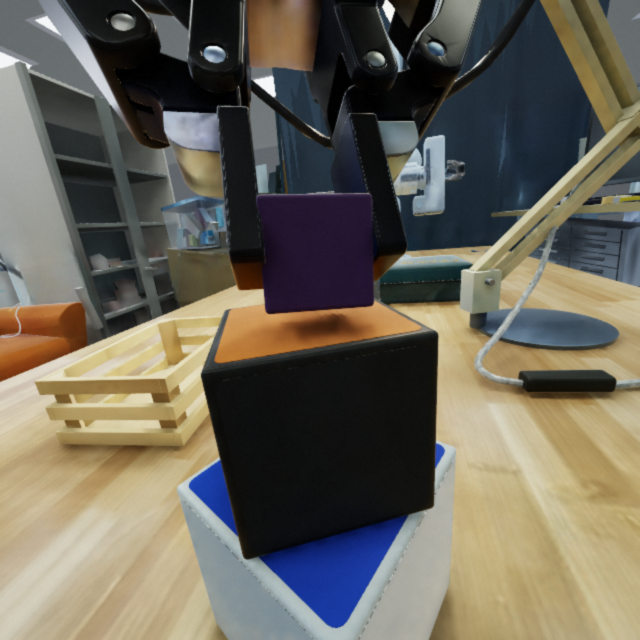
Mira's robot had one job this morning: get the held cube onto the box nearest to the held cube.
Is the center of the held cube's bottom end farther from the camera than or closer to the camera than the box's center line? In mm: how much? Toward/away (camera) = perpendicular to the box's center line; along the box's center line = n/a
closer, 9 mm

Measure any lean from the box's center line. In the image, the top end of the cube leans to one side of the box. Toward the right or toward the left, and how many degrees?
Toward the right, 3°

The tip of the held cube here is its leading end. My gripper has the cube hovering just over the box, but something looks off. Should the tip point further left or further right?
Further right.

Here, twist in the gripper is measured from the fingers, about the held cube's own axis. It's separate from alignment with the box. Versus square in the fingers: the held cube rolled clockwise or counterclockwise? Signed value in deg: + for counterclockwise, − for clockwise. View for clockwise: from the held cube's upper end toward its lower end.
-2

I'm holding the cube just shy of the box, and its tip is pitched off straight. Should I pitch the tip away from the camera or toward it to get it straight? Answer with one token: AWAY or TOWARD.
AWAY

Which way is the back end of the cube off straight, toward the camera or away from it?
Away from the camera, by 7°.

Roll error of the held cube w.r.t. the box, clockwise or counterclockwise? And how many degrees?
clockwise, 2°

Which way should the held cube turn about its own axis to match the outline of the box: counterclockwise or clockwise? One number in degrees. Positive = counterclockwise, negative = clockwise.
+2

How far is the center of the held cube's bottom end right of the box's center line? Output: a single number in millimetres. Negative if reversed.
+2

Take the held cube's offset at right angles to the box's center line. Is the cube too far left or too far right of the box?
right
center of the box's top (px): (307, 317)
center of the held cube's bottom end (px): (313, 304)
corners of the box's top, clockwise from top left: (223, 308), (362, 289), (441, 330), (198, 371)
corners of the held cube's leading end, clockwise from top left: (265, 302), (347, 296), (375, 306), (265, 315)
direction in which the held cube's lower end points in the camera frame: [0.05, 0.98, 0.18]
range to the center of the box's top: 9.0 cm
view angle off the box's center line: 74°
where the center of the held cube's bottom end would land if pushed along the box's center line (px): (315, 325)
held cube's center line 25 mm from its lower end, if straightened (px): (303, 204)
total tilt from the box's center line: 7°
